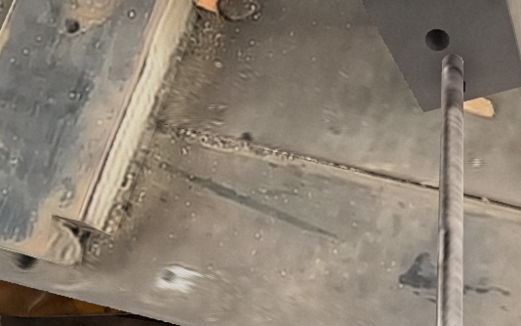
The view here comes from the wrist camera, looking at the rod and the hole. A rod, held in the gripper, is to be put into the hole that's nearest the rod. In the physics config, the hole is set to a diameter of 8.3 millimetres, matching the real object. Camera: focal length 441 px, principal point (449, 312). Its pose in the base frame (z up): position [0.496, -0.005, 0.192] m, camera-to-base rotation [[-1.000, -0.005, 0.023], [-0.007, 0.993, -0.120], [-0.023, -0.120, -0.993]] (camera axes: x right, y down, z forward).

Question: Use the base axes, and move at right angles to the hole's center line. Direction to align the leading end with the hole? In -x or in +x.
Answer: +x
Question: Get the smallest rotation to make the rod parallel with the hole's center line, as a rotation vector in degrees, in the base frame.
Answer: [-1, 0, 0]
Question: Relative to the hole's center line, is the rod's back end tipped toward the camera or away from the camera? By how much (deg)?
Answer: Toward, 1.5 degrees
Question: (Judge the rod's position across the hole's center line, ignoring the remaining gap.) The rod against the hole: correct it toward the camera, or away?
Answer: away
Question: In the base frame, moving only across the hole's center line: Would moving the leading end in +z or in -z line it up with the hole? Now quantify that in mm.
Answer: -z, 4.5 mm
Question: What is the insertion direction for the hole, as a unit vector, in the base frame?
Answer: [0.00, -0.98, -0.20]
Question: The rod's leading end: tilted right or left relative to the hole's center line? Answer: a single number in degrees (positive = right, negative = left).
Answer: 0.1
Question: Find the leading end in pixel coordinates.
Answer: (452, 63)
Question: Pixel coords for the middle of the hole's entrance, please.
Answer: (437, 40)
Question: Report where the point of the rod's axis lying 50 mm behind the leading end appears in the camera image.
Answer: (450, 199)
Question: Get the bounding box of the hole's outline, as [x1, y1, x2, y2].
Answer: [425, 29, 449, 50]
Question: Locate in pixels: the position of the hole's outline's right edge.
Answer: (449, 40)
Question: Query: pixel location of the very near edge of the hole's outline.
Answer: (437, 28)
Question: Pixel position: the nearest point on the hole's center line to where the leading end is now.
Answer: (436, 75)
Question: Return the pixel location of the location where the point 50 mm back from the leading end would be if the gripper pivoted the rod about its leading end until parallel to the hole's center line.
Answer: (450, 201)
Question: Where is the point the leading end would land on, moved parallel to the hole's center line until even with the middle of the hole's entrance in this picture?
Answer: (453, 27)
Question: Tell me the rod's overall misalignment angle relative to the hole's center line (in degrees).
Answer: 1.5 degrees
